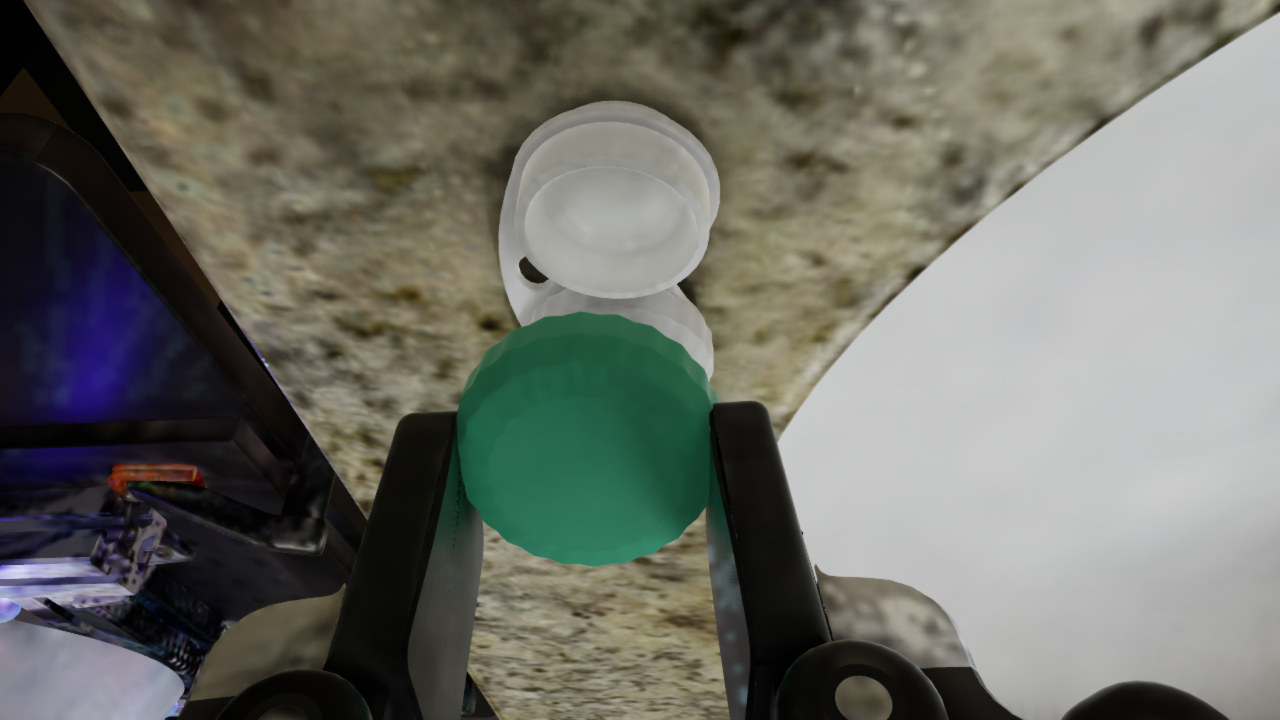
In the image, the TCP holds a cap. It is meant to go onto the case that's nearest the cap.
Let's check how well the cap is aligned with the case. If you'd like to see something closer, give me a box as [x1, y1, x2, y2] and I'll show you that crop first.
[340, 0, 1020, 680]
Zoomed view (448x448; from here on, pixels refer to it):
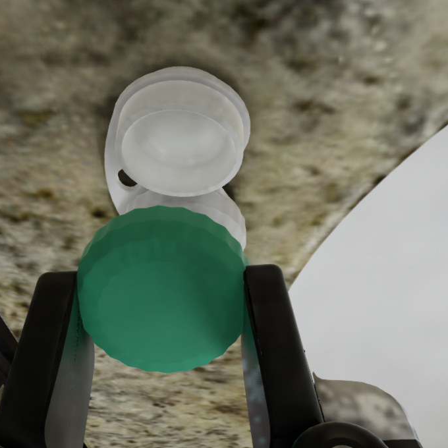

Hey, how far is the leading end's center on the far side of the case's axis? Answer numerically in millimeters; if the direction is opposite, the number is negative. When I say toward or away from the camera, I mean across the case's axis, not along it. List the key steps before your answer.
Leading end at (165, 281), case at (178, 154)
Gap along the axis ≈ 29.1 mm
Pushed straight on, it lands at (176, 168)
Its miss has a component of 13.6 px away from the camera
Scale that way ≈ 3.34 px/mm
Offset = 13.6 / 3.34 = 4.1 mm
Final answer: 4.1

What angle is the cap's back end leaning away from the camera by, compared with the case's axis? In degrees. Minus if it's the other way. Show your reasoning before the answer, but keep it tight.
If it were straight, the cap would be seen about 57° from end-on
It's seen about 35° from end-on
Its back end leans 57 - 35 = 22° toward the camera, so its leading end points away from the camera
Final answer: -22

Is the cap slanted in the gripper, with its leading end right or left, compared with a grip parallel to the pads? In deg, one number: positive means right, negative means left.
3

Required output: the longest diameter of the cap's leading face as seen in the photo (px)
173 px

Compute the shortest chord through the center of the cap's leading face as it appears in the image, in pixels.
142 px

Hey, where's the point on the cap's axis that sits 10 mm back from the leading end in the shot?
(161, 314)

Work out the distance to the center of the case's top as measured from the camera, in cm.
12.6 cm

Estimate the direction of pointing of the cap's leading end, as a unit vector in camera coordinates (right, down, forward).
[0.02, -0.50, 0.87]

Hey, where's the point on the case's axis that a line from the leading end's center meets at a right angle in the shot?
(167, 268)

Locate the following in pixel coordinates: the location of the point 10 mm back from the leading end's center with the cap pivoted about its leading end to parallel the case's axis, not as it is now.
(160, 328)
